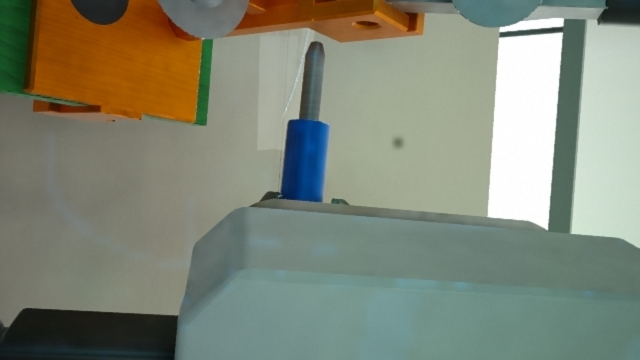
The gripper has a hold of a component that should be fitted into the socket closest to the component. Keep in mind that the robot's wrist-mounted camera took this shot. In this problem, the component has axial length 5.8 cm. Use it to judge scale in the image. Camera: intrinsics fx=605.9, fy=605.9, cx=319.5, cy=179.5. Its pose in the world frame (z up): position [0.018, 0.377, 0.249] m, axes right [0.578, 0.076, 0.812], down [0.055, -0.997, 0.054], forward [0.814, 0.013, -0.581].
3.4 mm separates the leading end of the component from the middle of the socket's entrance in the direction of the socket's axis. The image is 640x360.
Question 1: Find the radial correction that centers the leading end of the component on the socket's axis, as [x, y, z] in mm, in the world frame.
[-2.1, -0.3, 18.2]
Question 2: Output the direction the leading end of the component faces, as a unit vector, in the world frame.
[0.09, 1.00, -0.04]
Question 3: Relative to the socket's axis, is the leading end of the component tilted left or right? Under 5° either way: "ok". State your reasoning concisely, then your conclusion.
Leading end at [316, 42]
30 mm back along its center line: [306, 142]
If it were straight, that would be at [307, 143]
The difference has a component of 0.7 px left
At about 3.41 px/mm, that's 0.7 / 3.41 = 0.2 mm
Its rear end leans asin(0.2 / 30) = 0° that way
=> ok
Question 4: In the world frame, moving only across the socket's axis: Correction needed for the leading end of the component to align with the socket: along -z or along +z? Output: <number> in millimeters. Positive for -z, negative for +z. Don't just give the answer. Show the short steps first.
Move right ≈ 13.8 mm, along [0.57, -0.01, 0.82]
Move to the far side ≈ -12.1 mm, along [0.82, 0.01, -0.57]
z: 13.8 × 0.82 + -12.1 × -0.57 = 18.2 mm
=> -18.2
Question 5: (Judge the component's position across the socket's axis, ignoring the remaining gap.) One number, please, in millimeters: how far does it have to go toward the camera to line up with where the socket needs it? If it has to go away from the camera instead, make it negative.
+12.1 mm
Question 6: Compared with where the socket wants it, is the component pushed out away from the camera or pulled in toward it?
Pushed out
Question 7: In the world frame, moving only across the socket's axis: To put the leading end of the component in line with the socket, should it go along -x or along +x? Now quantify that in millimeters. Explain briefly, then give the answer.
Move right ≈ 13.8 mm, along [0.57, -0.01, 0.82]
Move to the far side ≈ -12.1 mm, along [0.82, 0.01, -0.57]
x: 13.8 × 0.57 + -12.1 × 0.82 = -2.1 mm
=> -x, 2.1 mm
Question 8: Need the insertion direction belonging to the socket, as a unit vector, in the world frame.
[0.00, 1.00, 0.02]
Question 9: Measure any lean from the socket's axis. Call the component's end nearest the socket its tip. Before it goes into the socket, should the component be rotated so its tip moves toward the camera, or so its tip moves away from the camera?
It should be rotated so its tip moves toward the camera.
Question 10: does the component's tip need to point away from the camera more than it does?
no
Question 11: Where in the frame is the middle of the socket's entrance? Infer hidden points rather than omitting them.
[366, 25]
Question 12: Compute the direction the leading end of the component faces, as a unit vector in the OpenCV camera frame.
[0.10, -0.99, 0.11]
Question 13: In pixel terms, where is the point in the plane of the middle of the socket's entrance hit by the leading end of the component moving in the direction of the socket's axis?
[317, 31]
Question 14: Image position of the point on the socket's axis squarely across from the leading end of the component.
[365, 37]
